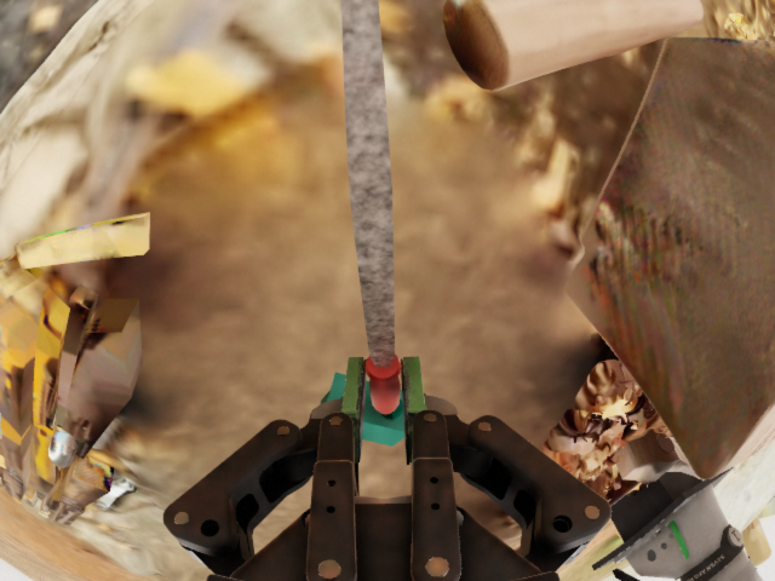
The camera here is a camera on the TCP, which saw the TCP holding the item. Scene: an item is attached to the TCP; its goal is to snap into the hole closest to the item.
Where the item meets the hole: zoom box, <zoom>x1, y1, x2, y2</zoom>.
<zoom>310, 320, 440, 450</zoom>
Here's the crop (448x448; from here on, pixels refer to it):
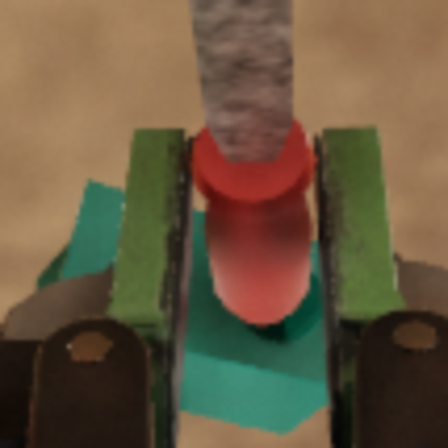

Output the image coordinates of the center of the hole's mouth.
(278, 297)

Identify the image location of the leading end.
(262, 292)

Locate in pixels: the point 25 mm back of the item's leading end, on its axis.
(258, 245)

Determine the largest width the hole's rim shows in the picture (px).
96

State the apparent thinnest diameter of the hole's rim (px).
86

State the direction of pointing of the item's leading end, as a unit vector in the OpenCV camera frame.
[0.02, 0.59, 0.81]

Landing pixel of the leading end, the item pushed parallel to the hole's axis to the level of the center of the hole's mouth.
(256, 299)

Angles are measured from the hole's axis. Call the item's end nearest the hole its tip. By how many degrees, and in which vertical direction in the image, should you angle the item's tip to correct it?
2° down

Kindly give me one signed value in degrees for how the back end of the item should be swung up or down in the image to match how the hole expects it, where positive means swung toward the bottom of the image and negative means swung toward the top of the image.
-2°

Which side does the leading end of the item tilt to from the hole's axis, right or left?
right

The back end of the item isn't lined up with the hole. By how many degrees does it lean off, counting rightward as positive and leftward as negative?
-15°
